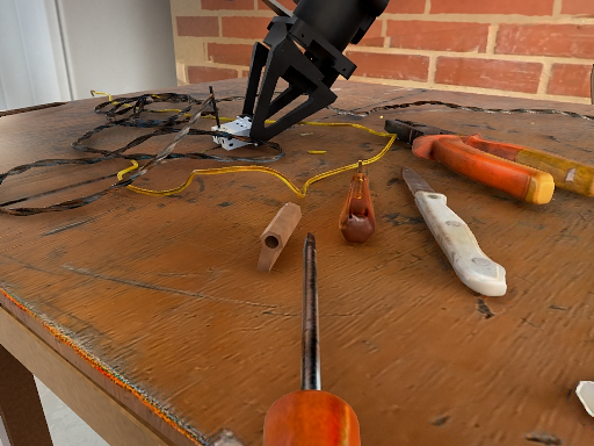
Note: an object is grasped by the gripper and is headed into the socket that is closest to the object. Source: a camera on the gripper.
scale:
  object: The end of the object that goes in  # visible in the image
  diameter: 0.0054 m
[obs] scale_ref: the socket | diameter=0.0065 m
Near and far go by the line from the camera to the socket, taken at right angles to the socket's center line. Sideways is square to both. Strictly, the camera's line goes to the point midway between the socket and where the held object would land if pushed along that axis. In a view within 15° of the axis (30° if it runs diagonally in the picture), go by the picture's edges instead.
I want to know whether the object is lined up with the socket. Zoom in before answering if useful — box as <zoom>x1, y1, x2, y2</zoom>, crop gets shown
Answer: <zoom>250, 170, 380, 300</zoom>
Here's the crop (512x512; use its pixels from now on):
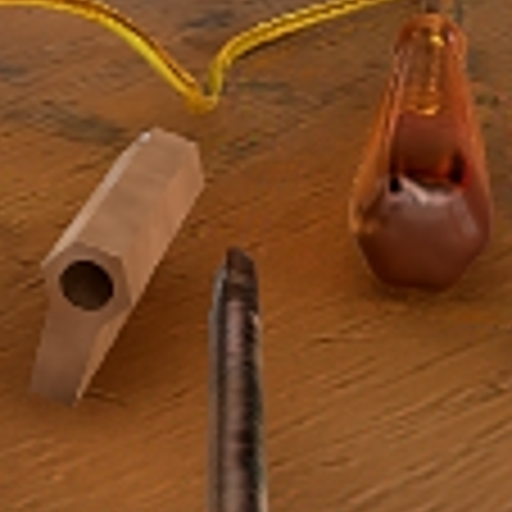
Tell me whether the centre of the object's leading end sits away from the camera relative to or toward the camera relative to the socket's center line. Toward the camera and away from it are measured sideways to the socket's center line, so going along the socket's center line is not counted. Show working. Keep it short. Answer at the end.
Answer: Leading end at (235,250), socket at (86,285)
Gap along the axis ≈ 0.9 mm
Pushed straight in, it lands at (236,246)
Its miss has a component of 110.5 px toward the camera
Scale that way ≈ 7.63 px/mm
Offset = 110.5 / 7.63 = 14.5 mm
Answer: Toward
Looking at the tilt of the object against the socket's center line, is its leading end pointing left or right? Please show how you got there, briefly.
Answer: Leading end at (235,250)
50 mm back along its center line: (238,482)
If it were straight, that would be at (114,484)
The difference has a component of 104.4 px right
At about 11.36 px/mm, that's 104.4 / 11.36 = 9.2 mm
Its tail end leans asin(9.2 / 50) = 11° that way, so its leading end points left
Answer: Left
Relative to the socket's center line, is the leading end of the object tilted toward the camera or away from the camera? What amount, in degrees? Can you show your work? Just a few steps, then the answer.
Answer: Leading end at (235,250)
50 mm back along its center line: (238,482)
If it were straight, that would be at (114,484)
The difference has a component of 57.6 px toward the camera
At about 9.46 px/mm, that's 57.6 / 9.46 = 6.1 mm
Its tail end leans asin(6.1 / 50) = 7° that way, so its leading end points away from the camera
Answer: 7 deg away
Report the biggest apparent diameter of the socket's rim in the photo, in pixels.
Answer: 56
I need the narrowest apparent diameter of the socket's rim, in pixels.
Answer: 48
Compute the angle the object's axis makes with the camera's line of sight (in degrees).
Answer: 24
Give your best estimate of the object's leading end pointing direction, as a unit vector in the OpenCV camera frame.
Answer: [0.02, -0.38, 0.92]
